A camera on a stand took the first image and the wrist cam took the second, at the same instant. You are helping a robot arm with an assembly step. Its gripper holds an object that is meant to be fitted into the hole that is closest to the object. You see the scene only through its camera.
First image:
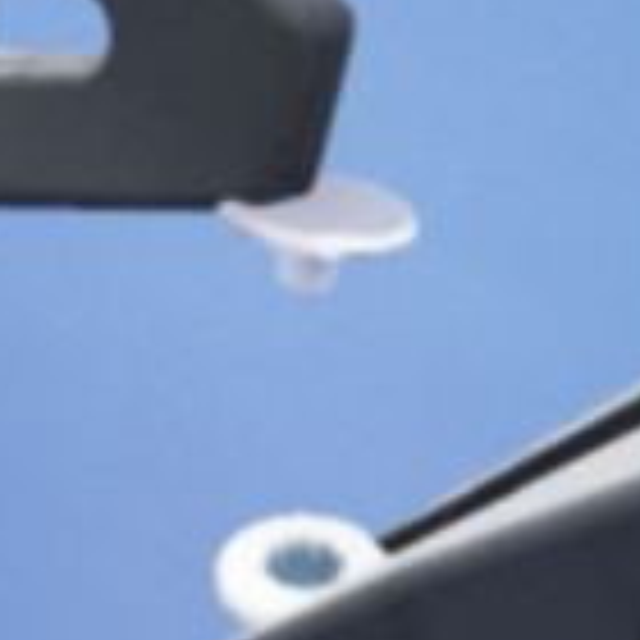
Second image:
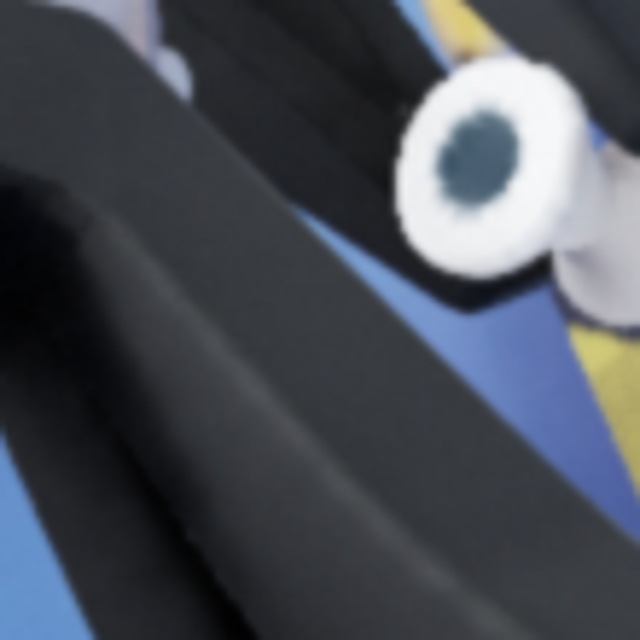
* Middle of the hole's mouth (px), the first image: [303, 565]
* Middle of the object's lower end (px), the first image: [304, 285]
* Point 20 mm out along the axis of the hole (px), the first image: [303, 341]
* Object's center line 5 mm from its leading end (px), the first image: [315, 219]
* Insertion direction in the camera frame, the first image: [0.05, 0.79, 0.61]
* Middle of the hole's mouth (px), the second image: [478, 159]
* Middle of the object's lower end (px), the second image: [171, 94]
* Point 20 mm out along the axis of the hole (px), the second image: [234, 63]
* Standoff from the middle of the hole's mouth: 23.1 mm
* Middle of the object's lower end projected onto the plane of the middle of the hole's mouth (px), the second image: [466, 201]
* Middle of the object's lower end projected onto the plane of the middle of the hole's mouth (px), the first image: [304, 546]

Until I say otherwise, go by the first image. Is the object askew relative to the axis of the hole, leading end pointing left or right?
Left

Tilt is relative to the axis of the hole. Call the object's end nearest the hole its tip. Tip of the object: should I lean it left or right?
Right.

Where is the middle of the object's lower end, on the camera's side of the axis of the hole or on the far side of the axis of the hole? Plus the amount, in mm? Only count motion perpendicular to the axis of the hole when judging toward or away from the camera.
2.6 mm to the far side

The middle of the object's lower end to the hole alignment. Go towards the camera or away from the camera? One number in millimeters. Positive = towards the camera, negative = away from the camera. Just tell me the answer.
2.6

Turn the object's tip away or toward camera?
away

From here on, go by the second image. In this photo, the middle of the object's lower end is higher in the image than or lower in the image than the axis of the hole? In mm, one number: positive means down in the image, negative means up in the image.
2.6
